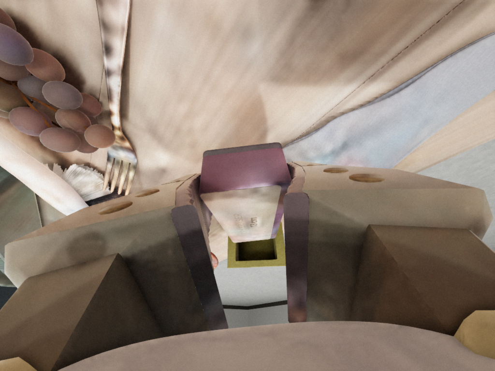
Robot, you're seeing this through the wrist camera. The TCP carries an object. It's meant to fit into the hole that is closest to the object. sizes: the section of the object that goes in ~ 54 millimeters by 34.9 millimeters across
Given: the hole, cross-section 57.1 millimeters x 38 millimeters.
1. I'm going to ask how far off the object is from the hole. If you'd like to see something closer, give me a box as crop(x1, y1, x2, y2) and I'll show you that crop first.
crop(160, 140, 320, 300)
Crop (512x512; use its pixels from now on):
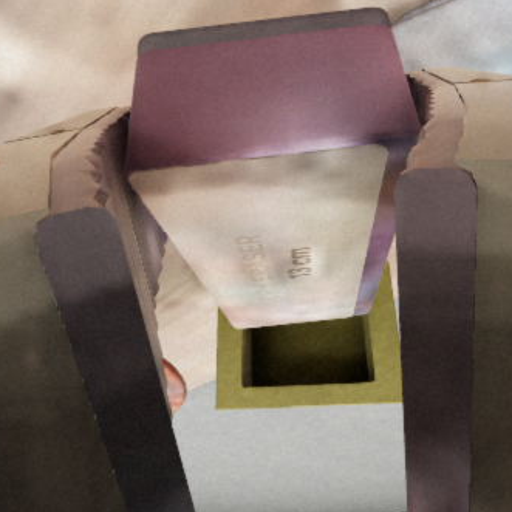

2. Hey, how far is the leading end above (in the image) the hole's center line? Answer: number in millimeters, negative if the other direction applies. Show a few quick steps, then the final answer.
Leading end at (297, 279), hole at (305, 337)
Gap along the axis ≈ 26.1 mm
Pushed straight in, it lands at (299, 290)
Its miss has a component of 46.9 px up in the image
Scale that way ≈ 2.32 px/mm
Offset = 46.9 / 2.32 = 20.2 mm
Answer: 20.2

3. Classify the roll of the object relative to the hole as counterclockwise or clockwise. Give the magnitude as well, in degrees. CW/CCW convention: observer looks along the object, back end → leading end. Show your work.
Across its leading end, its midline runs from (234, 286) to (359, 273)
Matched to the hole, that would run from (234, 282) to (360, 276)
So it's rolled about 3° counterclockwise
Answer: Counterclockwise, 3 degrees

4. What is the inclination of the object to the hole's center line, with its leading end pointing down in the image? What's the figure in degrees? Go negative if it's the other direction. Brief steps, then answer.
Leading end at (297, 279)
50 mm back along its center line: (290, 233)
If it were straight, that would be at (289, 250)
The difference has a component of 16.5 px up in the image
At about 3.05 px/mm, that's 16.5 / 3.05 = 5.4 mm
Its back end leans asin(5.4 / 50) = 6° that way, so its leading end points down in the image
Answer: 6
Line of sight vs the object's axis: 17 degrees
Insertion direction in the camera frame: [0.08, 0.44, 0.89]
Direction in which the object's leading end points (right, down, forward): [0.07, 0.53, 0.84]
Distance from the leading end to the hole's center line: 20.3 mm
